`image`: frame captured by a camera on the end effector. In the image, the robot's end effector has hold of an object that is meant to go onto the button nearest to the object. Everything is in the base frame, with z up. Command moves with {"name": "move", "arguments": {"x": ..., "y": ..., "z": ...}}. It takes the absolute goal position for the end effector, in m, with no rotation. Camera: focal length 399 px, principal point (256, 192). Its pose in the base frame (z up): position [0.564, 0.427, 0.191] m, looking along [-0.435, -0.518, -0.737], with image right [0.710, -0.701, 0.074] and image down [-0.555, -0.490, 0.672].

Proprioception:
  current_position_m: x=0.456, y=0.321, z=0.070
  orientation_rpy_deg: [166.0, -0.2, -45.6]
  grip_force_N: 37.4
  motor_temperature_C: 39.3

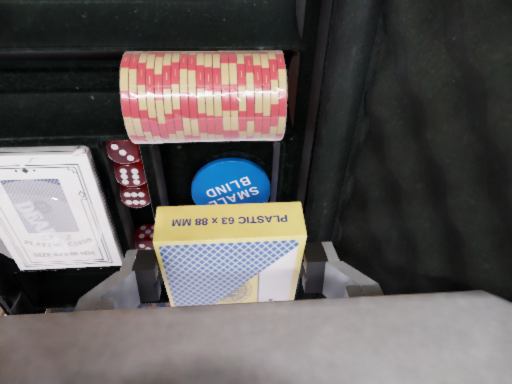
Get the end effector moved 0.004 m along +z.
{"name": "move", "arguments": {"x": 0.456, "y": 0.321, "z": 0.074}}
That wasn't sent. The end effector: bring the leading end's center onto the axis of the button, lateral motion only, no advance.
{"name": "move", "arguments": {"x": 0.460, "y": 0.323, "z": 0.070}}
